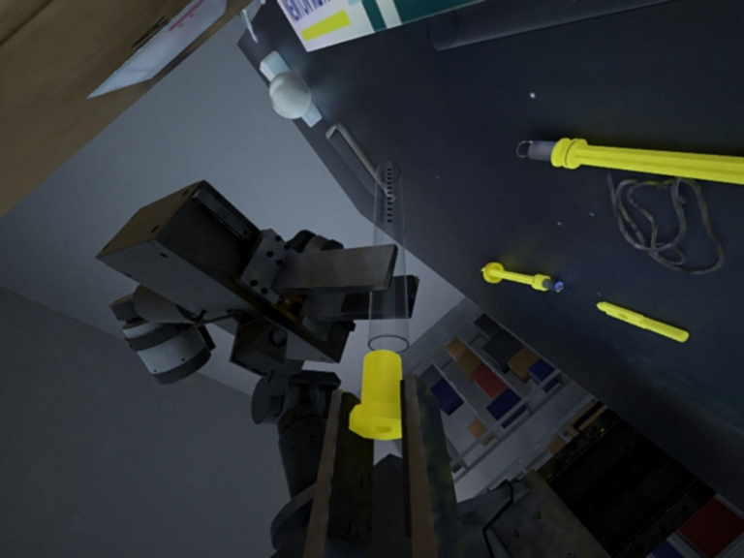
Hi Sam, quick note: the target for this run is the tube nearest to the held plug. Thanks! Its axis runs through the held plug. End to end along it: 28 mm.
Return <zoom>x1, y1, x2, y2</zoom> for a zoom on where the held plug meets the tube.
<zoom>310, 310, 460, 460</zoom>
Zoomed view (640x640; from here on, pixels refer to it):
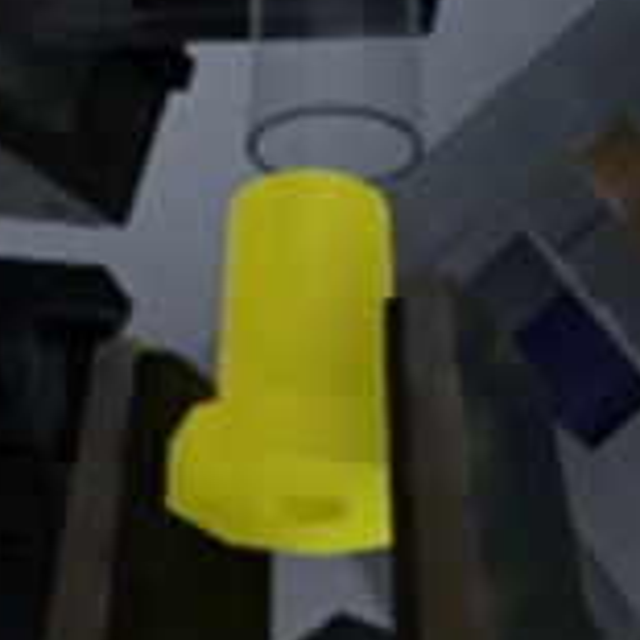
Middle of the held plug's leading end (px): (308, 210)
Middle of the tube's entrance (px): (334, 153)
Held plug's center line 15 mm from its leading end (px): (307, 355)
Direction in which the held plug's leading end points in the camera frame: [0.03, -0.71, 0.70]
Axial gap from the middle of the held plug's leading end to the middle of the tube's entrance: 7.6 mm
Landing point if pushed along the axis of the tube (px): (309, 142)
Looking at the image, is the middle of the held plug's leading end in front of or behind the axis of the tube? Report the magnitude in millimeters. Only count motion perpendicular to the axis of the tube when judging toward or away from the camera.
2.5 mm in front
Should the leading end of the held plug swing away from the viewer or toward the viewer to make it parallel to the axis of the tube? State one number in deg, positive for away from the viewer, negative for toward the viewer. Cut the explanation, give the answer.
-6
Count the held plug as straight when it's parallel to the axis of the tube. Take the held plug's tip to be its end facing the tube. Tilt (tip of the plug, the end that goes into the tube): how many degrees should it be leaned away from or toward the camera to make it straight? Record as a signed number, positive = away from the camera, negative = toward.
-6°
